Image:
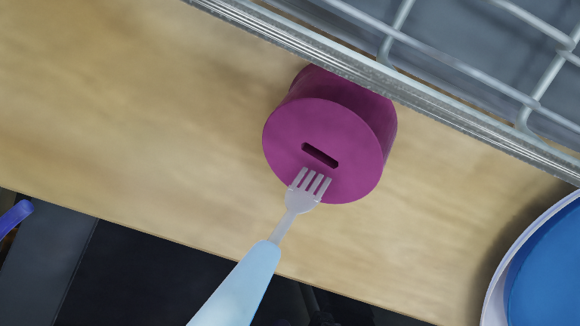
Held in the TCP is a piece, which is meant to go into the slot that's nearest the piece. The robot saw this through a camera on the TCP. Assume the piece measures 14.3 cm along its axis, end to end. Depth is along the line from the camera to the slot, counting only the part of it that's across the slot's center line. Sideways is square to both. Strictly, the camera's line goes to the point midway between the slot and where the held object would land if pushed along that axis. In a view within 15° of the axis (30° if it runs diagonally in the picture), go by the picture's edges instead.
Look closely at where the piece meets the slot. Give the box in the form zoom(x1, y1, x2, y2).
zoom(230, 120, 380, 270)
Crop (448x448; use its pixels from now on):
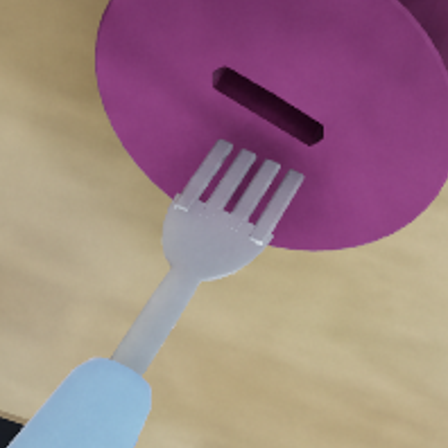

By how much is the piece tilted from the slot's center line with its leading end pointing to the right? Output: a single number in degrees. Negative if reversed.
2.2

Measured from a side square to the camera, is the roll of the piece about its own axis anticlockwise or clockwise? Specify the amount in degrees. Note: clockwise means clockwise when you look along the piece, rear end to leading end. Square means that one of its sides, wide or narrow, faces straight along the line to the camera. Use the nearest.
13.1 degrees anticlockwise

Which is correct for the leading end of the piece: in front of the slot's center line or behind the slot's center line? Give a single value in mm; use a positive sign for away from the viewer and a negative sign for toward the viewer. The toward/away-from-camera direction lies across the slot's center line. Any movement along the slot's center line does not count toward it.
9.6

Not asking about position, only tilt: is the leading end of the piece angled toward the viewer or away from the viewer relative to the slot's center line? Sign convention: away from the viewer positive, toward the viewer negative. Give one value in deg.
-5.0

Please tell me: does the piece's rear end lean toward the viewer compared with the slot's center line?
No
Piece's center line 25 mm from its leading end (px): (205,247)
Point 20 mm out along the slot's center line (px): (229,170)
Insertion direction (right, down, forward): [0.37, -0.57, 0.74]
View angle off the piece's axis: 46.9 degrees
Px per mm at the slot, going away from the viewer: 4.2
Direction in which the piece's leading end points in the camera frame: [0.43, -0.60, 0.67]
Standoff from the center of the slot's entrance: 2.4 mm
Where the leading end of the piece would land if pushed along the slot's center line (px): (265,150)
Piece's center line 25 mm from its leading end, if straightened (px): (214,242)
